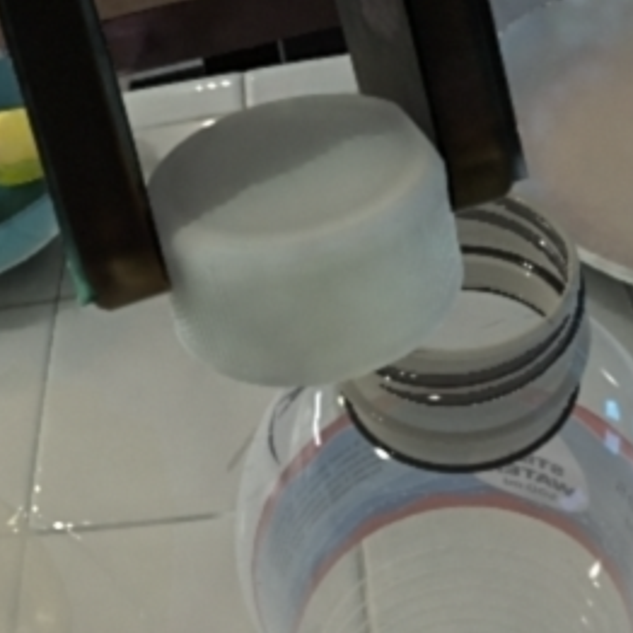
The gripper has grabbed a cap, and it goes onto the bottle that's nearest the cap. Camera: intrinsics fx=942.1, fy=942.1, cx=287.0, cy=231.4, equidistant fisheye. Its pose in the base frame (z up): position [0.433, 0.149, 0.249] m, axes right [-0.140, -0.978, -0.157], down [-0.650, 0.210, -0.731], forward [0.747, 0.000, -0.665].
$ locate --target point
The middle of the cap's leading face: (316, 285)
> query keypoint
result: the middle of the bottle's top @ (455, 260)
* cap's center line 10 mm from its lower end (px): (294, 191)
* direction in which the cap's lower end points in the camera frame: [0.19, 0.81, 0.56]
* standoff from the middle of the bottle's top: 0.0049 m
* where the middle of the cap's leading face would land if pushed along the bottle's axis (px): (323, 322)
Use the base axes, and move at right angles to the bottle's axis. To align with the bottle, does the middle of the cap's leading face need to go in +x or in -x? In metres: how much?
0.0042 m +x
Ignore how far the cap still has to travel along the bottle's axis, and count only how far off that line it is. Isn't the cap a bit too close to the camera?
Yes
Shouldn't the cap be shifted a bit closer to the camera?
No
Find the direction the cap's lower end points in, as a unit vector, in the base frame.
[-0.13, -0.02, -0.99]
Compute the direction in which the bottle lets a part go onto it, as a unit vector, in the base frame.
[0.00, 0.00, -1.00]
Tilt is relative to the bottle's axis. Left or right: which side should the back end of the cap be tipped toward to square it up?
Right
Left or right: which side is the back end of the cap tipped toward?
Left
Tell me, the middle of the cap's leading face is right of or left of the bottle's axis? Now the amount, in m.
0.0130 m left
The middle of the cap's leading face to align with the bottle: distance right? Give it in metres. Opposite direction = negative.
0.0130
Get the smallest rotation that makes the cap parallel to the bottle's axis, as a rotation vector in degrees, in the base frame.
[1, -8, 0]
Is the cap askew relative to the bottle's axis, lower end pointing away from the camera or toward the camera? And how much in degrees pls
7 degrees toward
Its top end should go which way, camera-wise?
Toward the camera.
